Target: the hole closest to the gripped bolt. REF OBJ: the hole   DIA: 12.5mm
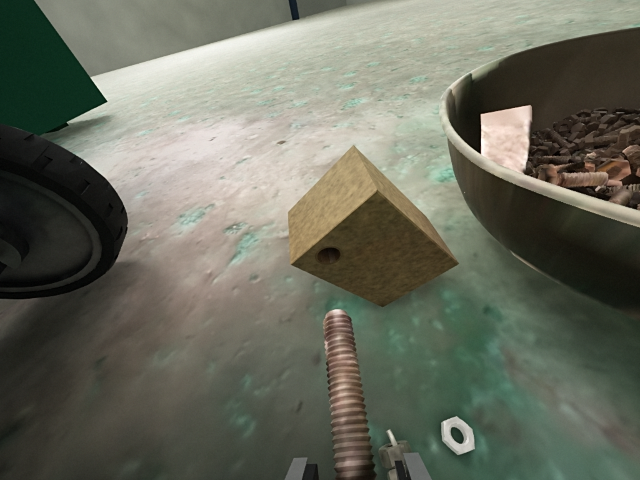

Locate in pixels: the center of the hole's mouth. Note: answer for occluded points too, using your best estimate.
[328, 255]

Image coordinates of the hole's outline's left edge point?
[317, 257]

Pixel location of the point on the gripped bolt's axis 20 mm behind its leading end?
[342, 366]

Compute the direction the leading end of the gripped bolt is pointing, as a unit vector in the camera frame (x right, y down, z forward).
[-0.06, -0.70, 0.71]

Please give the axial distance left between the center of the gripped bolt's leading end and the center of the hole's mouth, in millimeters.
36.0

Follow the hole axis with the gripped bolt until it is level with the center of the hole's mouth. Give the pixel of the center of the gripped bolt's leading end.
[324, 251]

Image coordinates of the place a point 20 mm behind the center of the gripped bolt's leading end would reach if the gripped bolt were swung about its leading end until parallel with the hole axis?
[346, 366]

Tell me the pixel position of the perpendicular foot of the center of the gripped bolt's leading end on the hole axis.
[341, 318]

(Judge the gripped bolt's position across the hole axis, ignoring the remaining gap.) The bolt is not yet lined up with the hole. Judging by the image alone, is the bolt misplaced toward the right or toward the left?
Toward the left

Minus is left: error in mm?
-1.7 mm

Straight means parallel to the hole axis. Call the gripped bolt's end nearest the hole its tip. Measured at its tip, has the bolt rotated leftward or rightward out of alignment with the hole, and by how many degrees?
Rightward, 3.4°

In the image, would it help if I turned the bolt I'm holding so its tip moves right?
No

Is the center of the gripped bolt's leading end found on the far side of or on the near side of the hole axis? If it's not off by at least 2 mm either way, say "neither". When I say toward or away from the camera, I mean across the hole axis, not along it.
near side
